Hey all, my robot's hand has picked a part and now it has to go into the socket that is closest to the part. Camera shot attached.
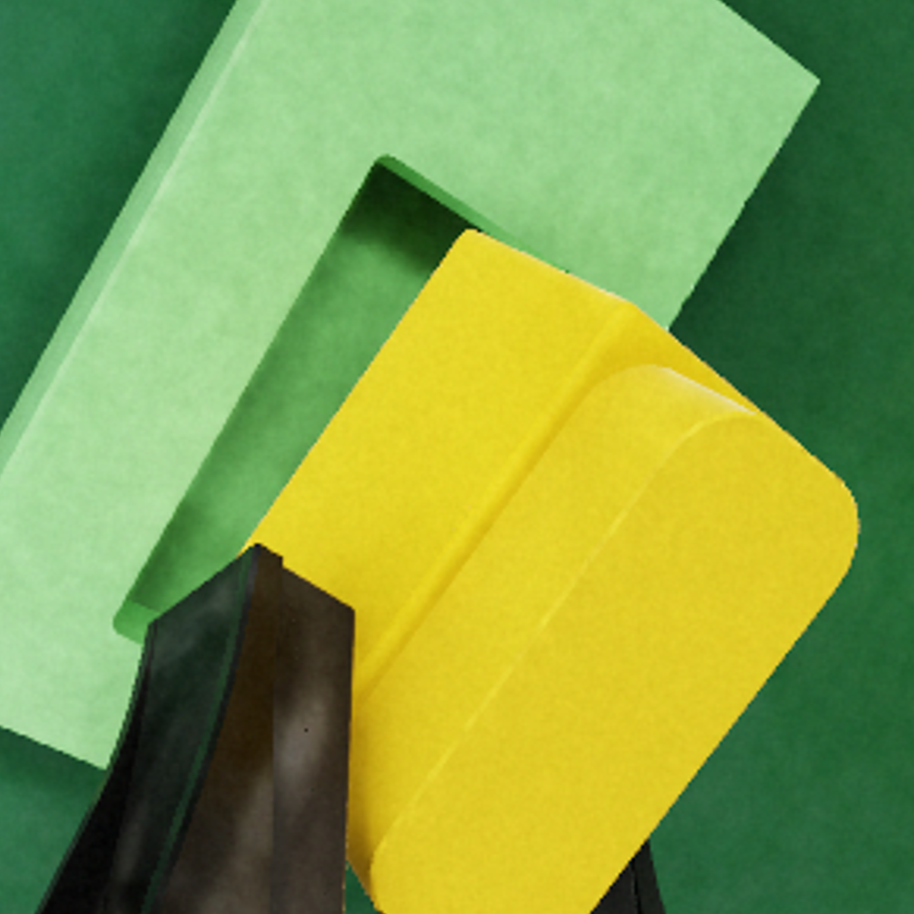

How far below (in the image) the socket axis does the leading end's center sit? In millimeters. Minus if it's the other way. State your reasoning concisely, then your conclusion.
Leading end at [409, 503], socket at [364, 463]
Gap along the axis ≈ 4.4 mm
Pushed straight in, it lands at [401, 494]
Its miss has a component of 33.9 px down in the image
Scale that way ≈ 7.55 px/mm
Offset = 33.9 / 7.55 = 4.5 mm
Final answer: 4.5
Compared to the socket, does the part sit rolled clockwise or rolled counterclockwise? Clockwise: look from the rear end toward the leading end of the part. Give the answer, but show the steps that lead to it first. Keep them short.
Across its leading end, its midline runs from [267, 703] to [556, 296]
Matched to the socket, that would run from [283, 710] to [542, 285]
So it's rolled about 5° clockwise
Final answer: clockwise
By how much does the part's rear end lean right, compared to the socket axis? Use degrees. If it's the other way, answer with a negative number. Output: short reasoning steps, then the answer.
Leading end at [409, 503]
50 mm back along its center line: [599, 685]
If it were straight, that would be at [539, 643]
The difference has a component of 64.5 px right
At about 9.94 px/mm, that's 64.5 / 9.94 = 6.5 mm
Its rear end leans asin(6.5 / 50) = 7° that way, so its leading end points left
Final answer: 7
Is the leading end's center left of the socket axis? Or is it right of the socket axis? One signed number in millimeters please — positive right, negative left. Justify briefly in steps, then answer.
Leading end at [409, 503], socket at [364, 463]
Gap along the axis ≈ 4.4 mm
Pushed straight in, it lands at [401, 494]
Its miss has a component of 36.8 px right
Scale that way ≈ 7.61 px/mm
Offset = 36.8 / 7.61 = 4.8 mm
Final answer: 4.8
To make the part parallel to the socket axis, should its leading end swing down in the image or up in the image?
down
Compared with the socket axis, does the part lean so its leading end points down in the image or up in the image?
up
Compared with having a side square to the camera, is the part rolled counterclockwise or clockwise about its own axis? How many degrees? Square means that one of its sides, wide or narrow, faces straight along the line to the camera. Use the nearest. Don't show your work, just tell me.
10 degrees counterclockwise
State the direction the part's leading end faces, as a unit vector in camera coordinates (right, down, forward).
[-0.39, -0.39, 0.83]
